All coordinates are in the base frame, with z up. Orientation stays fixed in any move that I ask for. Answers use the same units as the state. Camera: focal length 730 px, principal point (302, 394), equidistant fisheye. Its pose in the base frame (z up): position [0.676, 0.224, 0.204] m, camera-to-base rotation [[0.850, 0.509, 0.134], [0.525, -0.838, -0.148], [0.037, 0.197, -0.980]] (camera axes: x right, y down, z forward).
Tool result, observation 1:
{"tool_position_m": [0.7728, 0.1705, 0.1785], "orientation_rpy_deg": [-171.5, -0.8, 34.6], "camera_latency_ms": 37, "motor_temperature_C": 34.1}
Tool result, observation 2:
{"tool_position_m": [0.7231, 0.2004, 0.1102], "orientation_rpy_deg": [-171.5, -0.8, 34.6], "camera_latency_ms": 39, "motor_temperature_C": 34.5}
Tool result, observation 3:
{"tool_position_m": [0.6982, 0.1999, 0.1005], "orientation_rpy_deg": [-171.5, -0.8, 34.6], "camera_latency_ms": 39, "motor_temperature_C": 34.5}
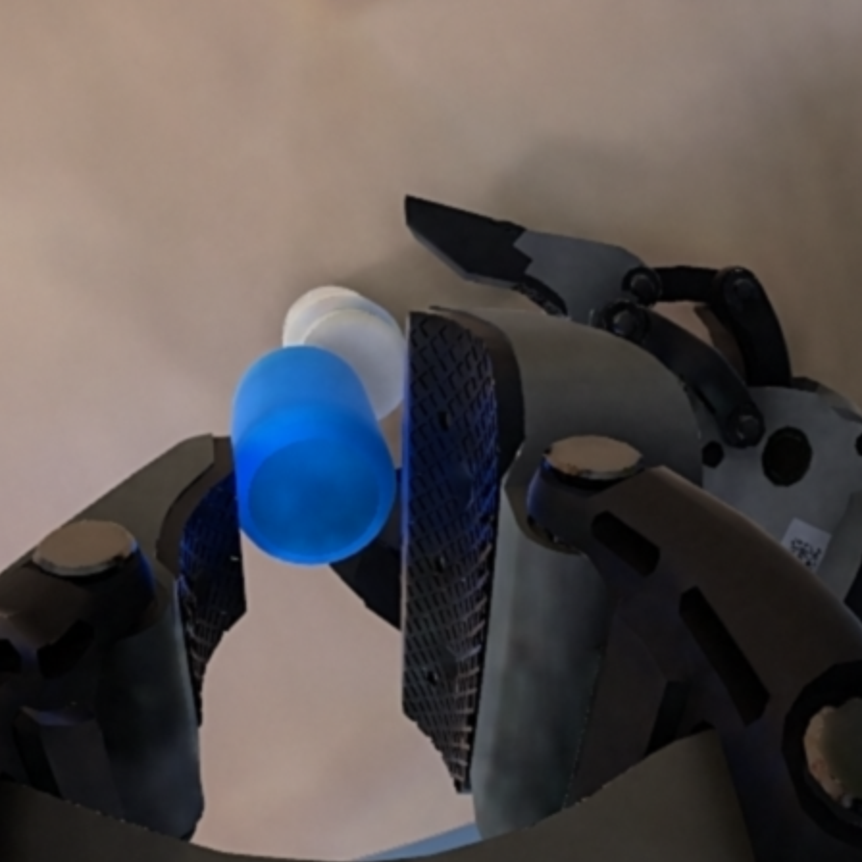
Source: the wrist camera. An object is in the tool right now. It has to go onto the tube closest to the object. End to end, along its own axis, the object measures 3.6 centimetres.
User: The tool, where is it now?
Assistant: [0.6982, 0.1999, 0.1005]
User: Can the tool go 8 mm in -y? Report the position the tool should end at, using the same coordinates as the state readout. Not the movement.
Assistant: [0.6982, 0.1919, 0.1005]
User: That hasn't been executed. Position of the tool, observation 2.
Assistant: [0.7231, 0.2004, 0.1102]
